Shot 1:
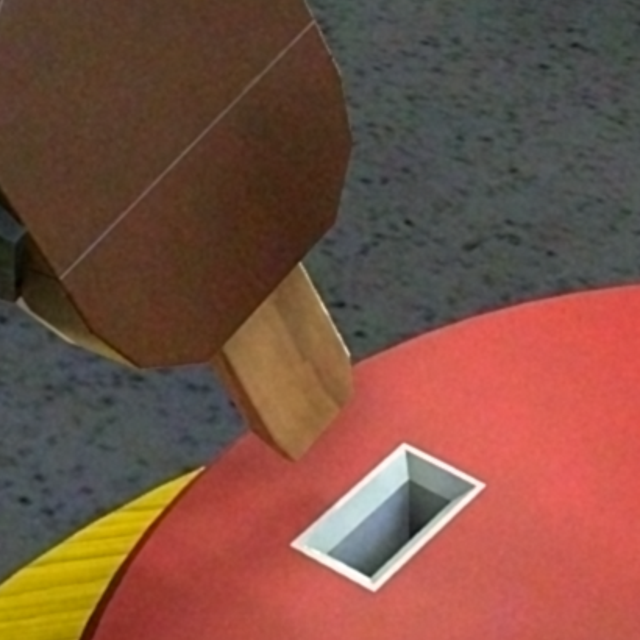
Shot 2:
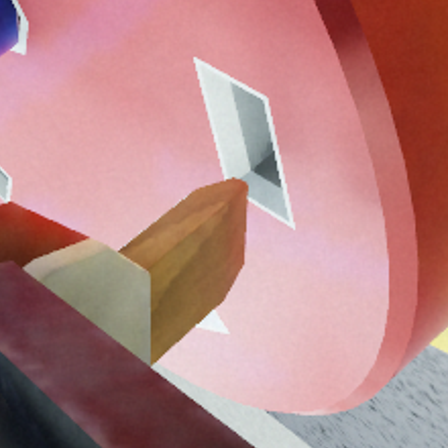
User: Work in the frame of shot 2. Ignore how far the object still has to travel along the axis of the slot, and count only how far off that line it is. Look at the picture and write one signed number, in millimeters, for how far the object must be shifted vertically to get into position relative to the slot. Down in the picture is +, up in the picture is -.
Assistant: -4 mm
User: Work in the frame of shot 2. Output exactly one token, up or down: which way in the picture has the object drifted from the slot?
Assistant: down
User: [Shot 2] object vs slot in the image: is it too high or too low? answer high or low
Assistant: low
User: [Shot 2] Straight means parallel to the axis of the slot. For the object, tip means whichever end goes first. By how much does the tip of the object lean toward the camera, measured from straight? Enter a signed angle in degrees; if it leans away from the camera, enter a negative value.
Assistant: -20°
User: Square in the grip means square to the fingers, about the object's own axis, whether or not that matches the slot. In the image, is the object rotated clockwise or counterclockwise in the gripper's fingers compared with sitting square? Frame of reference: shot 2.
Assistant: clockwise
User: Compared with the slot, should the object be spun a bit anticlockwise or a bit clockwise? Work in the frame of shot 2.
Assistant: anticlockwise
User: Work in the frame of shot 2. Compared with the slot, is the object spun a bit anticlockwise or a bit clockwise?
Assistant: clockwise
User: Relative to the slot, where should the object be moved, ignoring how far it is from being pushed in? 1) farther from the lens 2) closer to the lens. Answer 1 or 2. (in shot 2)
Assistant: 1
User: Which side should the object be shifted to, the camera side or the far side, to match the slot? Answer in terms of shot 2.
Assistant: The far side, 4 mm.
